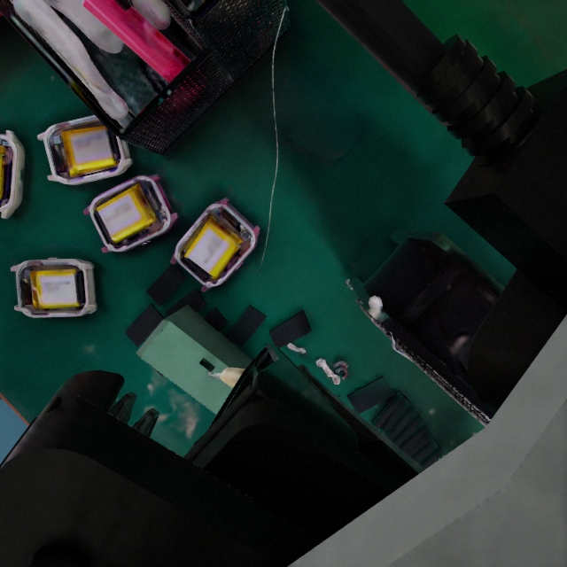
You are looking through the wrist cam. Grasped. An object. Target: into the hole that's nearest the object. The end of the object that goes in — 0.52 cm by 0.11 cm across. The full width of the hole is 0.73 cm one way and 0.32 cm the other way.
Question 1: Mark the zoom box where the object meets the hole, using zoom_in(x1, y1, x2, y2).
zoom_in(170, 330, 270, 430)
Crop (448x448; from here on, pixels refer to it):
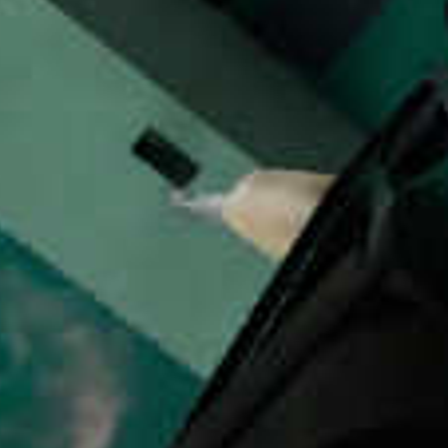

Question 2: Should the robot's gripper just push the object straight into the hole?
No. Swing the object's rear end 2° to the left and 3° toward the bottom of the picture, pivoting on its leading end. Roll it 2° clockwise, as seen from its rear end. Move the object 1.3 mm to the left and 4.3 mm toward the top of the picture. Then guide it straight in.
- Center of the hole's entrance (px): (166, 158)
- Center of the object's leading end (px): (180, 202)
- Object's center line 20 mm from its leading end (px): (227, 211)
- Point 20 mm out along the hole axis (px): (204, 177)
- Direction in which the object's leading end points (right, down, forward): [-0.36, 0.13, 0.92]

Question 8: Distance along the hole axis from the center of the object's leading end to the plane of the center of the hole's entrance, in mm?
Can't tell exactly from nearly end-on: about 0 to 6 mm. A side view would help.
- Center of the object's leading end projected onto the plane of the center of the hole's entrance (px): (177, 200)
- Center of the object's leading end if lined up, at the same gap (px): (168, 160)
